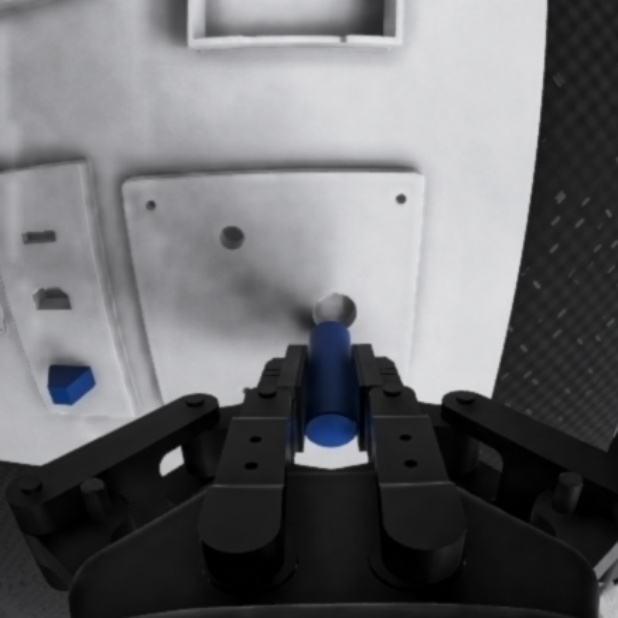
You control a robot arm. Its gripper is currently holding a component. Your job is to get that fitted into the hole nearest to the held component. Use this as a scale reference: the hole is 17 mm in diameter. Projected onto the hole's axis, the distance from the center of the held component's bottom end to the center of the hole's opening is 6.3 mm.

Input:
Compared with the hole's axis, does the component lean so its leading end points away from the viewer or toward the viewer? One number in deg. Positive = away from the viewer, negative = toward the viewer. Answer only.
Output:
-3

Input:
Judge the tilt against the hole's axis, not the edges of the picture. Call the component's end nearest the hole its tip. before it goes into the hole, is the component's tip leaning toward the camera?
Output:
yes

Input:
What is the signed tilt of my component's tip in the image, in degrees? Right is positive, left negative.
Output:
5°

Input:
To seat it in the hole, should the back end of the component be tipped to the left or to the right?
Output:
right

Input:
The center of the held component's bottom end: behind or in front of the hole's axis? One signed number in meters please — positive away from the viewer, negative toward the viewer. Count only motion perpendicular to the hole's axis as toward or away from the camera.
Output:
0.0067

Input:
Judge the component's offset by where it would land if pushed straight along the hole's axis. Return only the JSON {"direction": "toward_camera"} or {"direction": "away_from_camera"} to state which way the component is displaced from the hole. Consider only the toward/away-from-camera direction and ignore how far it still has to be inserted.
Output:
{"direction": "away_from_camera"}
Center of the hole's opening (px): [334, 313]
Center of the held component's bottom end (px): [329, 337]
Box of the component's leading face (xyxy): [308, 320, 350, 354]
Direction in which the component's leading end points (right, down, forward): [-0.04, -0.48, 0.88]
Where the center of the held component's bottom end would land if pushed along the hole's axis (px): [328, 329]
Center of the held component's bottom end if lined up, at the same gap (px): [336, 321]
